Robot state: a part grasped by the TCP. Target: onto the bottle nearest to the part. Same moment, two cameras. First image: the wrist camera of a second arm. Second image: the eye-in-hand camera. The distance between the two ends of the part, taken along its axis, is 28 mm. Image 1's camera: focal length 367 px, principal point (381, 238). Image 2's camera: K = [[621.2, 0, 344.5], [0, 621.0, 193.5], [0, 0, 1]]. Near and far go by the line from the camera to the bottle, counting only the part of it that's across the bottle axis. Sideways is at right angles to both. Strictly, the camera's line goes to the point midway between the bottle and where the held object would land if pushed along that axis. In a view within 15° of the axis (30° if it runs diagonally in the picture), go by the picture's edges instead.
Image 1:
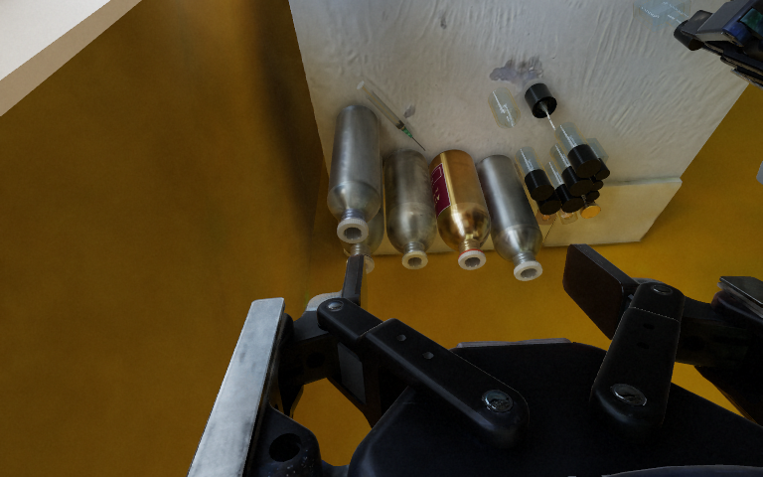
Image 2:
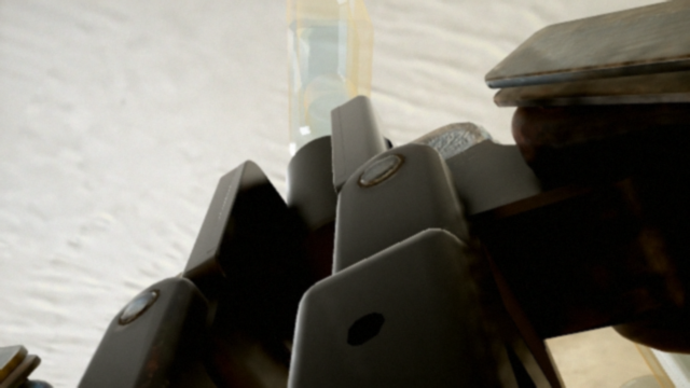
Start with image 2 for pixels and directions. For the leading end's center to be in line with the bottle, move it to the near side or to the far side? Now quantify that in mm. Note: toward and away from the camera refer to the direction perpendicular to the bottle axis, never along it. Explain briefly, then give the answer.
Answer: Image 2: leading end at (334, 178), bottle at (333, 119)
Image 1: leading end at (684, 29), bottle at (678, 21)
Let g be the gap along the axis, d the offset away from image 2's camera, and s the offset to the right in image 2
s ≈ -1.5 mm
In image 2 it looks 11.5 mm out along the axis: 0.43 g + 0.9 d + 0.01 s = 11.5
In image 1 it looks 10.2 mm out along the axis: 0.64 g - 0.39 d + 0.66 s = 10.2
Solving: g = 19.6 mm, d = 3.4 mm
So: Near side, 3.4 mm
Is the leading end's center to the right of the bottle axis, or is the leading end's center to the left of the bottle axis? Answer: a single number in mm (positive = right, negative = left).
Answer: -1.5
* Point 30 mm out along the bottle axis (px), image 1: (694, 32)
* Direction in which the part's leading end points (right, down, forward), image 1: [-0.04, -0.78, 0.63]
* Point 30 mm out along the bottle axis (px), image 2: (344, 191)
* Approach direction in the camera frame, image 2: [-0.08, -0.53, 0.84]
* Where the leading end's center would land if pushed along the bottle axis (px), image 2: (329, 134)
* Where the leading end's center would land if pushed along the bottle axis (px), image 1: (674, 22)
